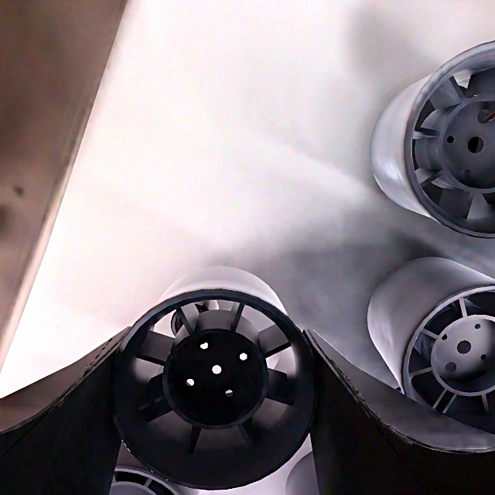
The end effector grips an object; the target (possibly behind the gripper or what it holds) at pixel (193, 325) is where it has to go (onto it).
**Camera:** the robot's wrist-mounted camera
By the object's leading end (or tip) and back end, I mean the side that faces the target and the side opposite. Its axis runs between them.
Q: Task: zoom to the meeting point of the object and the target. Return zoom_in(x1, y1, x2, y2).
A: zoom_in(60, 210, 330, 480)
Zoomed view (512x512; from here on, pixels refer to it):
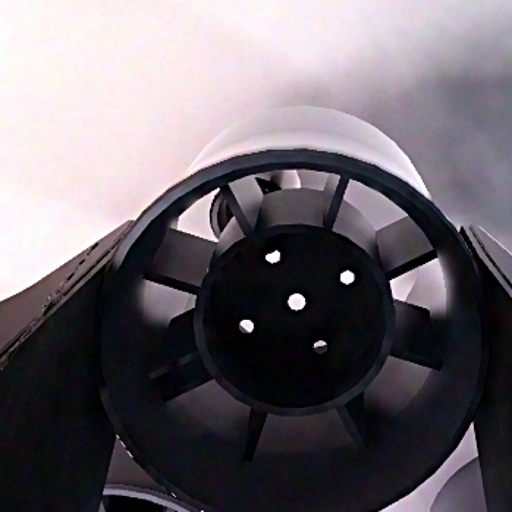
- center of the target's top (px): (251, 218)
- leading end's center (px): (302, 234)
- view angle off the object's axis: 18°
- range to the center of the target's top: 17.9 cm
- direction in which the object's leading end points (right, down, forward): [-0.03, -0.12, 0.99]
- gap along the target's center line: 7.1 mm
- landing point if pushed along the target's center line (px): (304, 220)

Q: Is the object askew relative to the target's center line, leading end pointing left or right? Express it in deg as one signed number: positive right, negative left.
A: -1

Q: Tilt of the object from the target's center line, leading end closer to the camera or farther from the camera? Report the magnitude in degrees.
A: 6° farther

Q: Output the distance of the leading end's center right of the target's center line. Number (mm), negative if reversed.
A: +10.7

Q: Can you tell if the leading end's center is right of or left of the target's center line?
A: right
